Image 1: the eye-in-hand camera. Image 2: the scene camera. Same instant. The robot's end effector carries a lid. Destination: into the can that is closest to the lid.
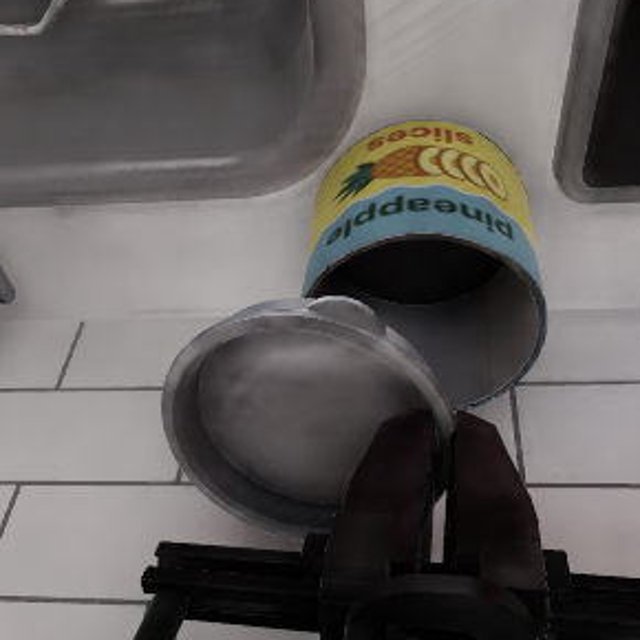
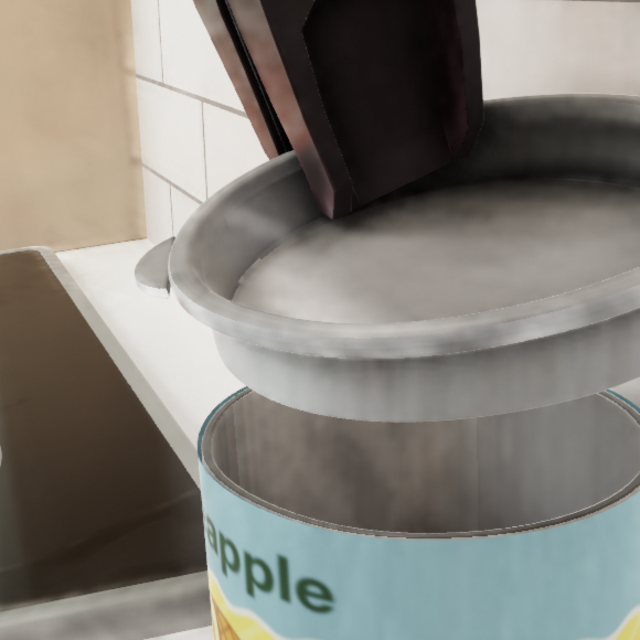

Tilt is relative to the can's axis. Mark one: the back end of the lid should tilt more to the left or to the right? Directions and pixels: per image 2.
right

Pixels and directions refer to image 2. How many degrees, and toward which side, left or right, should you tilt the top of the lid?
8 degrees, right

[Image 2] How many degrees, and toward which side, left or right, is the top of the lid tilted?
8 degrees, left

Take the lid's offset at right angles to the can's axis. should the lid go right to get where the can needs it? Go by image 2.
no

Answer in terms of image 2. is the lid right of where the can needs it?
yes

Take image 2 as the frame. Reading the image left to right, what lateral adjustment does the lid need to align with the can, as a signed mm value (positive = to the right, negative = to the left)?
-5.8 mm

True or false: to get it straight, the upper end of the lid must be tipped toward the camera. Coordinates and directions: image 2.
False

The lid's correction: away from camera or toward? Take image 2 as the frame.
Away from the camera.

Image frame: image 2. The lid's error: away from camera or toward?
Toward the camera.
